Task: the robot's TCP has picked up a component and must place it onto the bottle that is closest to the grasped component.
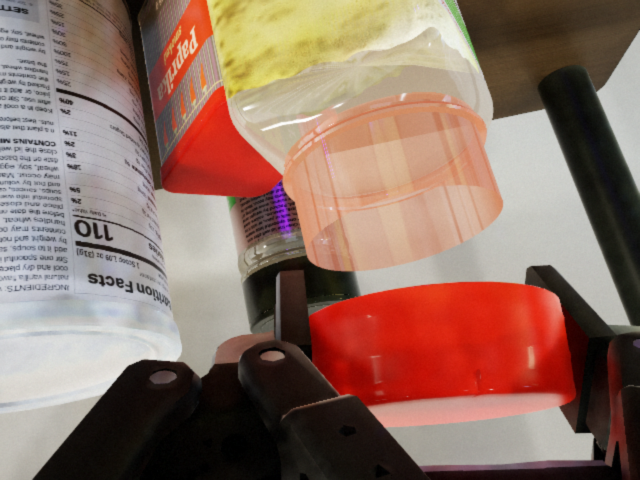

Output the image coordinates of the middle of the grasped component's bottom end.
(427, 318)

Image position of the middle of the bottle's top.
(385, 166)

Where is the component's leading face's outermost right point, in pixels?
(559, 303)

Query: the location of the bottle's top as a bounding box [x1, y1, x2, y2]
[283, 106, 488, 213]

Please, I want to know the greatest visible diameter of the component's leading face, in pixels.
259 px

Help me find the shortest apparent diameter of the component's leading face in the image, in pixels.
59 px

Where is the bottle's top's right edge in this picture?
(489, 136)

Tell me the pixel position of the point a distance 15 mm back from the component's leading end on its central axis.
(436, 388)

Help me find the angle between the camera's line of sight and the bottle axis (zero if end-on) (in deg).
64.7°

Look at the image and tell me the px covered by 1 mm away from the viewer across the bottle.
1.7

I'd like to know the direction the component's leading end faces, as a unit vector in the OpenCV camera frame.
[-0.07, -0.94, 0.35]

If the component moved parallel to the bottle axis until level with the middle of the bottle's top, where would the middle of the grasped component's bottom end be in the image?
(380, 152)

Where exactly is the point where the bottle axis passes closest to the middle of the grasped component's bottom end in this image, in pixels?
(431, 326)

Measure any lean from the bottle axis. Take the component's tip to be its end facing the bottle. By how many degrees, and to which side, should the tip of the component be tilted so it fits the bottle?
8.6° to the left

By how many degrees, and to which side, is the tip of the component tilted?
8.6° to the right

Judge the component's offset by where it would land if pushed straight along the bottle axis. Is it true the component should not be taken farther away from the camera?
No

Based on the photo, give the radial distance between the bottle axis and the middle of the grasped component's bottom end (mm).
8.6 mm
